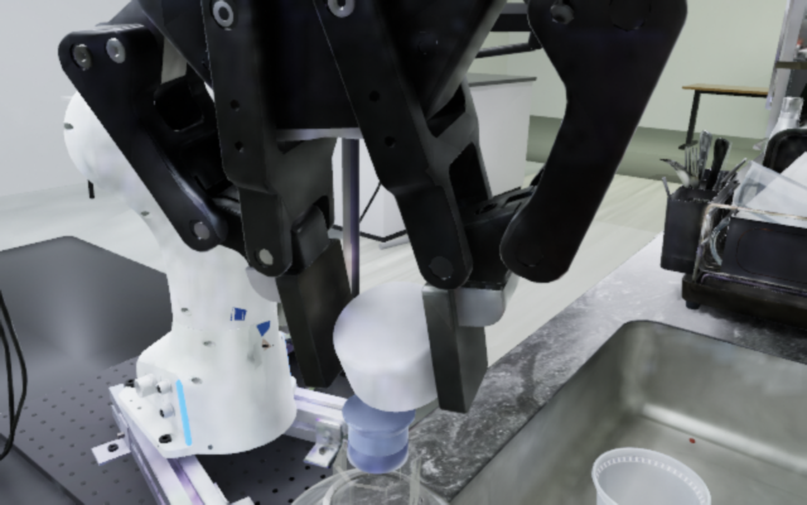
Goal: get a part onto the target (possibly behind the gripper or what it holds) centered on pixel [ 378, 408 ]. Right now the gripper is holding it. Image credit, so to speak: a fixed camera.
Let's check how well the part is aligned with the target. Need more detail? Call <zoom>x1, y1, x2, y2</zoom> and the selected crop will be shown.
<zoom>290, 280, 500, 490</zoom>
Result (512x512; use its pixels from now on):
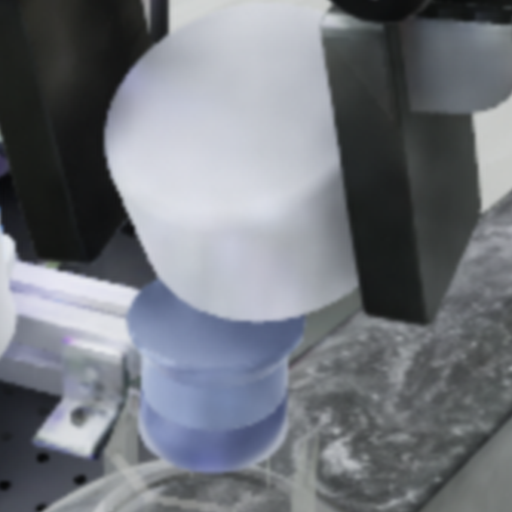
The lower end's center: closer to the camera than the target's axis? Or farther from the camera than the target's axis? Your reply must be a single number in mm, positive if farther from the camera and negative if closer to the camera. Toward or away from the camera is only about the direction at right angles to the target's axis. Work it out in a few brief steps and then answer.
Lower end at (276, 201), target at (215, 313)
Gap along the axis ≈ 11.6 mm
Pushed straight on, it lands at (274, 288)
Its miss has a component of 25.5 px farther from the camera
Scale that way ≈ 4.87 px/mm
Offset = 25.5 / 4.87 = 5.2 mm
Answer: 5.2
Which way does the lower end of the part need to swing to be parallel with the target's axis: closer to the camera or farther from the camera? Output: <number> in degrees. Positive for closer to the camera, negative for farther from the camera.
23
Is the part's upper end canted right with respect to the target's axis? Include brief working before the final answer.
Lower end at (276, 201)
10 mm back along its center line: (256, 147)
If it were straight, that would be at (278, 123)
The difference has a component of 21.8 px left
At about 8.87 px/mm, that's 21.8 / 8.87 = 2.5 mm
Its upper end leans asin(2.5 / 10) = 14° that way, so its lower end points right
Answer: No
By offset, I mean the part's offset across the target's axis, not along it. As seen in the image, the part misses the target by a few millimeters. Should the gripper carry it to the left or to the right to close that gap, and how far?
To the left, 6.8 mm
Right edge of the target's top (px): (306, 314)
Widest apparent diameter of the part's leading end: 276 px
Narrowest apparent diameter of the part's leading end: 218 px
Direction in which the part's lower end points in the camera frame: [0.22, 0.72, 0.66]
